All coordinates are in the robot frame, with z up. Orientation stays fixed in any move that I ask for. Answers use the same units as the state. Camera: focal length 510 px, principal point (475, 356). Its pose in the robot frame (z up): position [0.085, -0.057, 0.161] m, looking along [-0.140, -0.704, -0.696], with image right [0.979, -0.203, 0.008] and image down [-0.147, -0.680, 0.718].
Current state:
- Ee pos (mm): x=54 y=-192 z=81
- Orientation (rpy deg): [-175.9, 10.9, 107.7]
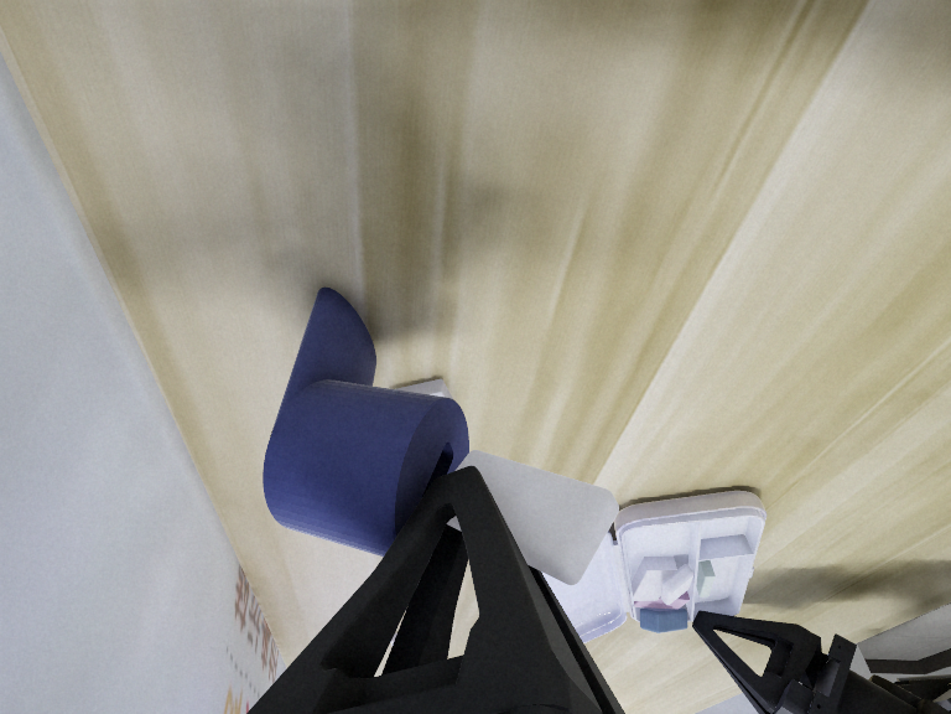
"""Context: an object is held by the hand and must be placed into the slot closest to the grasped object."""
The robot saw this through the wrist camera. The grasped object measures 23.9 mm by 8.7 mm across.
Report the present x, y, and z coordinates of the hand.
x=54 y=-192 z=81
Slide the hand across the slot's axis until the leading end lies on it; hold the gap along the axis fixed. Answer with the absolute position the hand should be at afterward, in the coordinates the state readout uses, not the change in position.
x=54 y=-192 z=81
